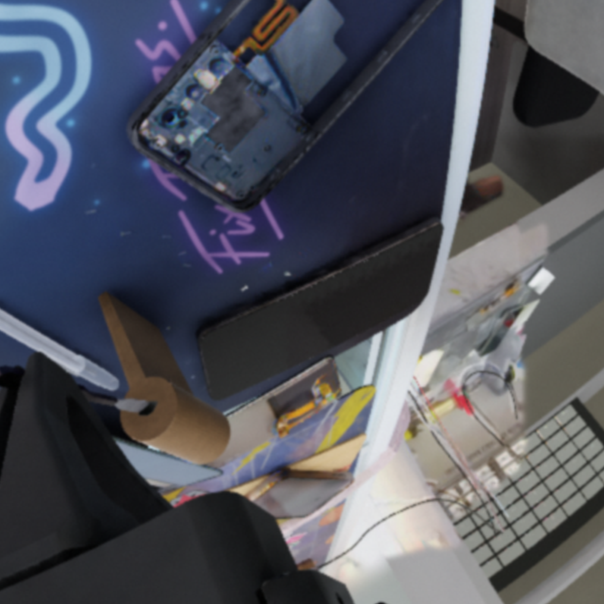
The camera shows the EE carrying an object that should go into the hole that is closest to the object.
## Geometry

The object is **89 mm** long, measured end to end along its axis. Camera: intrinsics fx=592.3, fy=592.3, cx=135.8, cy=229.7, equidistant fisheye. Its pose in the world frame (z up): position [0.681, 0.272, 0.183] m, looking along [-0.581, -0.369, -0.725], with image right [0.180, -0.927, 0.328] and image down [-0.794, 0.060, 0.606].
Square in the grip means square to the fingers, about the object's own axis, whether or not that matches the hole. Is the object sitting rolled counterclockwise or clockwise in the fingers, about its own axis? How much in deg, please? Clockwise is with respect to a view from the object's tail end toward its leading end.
counterclockwise, 8°
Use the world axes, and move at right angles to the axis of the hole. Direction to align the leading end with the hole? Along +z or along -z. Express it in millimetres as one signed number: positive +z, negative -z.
-5
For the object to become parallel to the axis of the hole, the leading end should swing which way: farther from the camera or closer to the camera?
closer
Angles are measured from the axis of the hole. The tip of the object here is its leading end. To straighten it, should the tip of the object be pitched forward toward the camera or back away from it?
The tip should be pitched forward toward the camera.
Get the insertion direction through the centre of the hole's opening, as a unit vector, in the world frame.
[-0.68, -0.73, 0.00]
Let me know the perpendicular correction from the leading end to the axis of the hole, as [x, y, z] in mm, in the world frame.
[-2.1, 2.0, -4.9]
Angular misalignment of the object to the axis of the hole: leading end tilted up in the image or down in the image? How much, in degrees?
up, 6°
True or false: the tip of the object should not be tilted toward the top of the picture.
True
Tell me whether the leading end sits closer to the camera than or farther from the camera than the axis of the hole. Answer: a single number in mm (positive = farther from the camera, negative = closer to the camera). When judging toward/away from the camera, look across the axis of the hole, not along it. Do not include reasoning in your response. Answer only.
-6
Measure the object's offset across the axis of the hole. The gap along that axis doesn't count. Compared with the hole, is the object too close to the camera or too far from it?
Too close
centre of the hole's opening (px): [147, 408]
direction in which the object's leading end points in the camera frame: [0.40, 0.35, 0.85]
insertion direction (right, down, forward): [0.56, 0.50, 0.67]
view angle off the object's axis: 23°
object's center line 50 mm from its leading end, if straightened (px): [54, 361]
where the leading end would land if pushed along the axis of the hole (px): [158, 414]
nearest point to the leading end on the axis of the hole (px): [133, 401]
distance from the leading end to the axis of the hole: 6 mm
